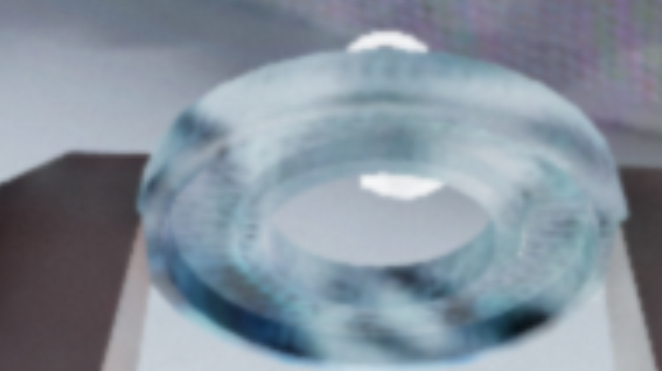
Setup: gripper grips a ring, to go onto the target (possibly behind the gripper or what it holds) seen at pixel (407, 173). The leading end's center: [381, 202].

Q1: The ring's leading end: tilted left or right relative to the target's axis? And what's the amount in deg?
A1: right, 1 degree
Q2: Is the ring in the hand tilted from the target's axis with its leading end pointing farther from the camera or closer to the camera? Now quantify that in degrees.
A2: 0 degrees
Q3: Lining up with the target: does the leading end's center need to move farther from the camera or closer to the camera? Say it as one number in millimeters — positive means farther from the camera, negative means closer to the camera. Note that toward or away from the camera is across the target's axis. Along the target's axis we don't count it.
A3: 1.7
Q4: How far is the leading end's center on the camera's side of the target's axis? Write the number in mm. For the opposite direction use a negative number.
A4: 1.7
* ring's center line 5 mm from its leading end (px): [381, 244]
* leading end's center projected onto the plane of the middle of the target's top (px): [380, 163]
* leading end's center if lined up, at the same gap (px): [408, 212]
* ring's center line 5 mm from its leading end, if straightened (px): [381, 244]
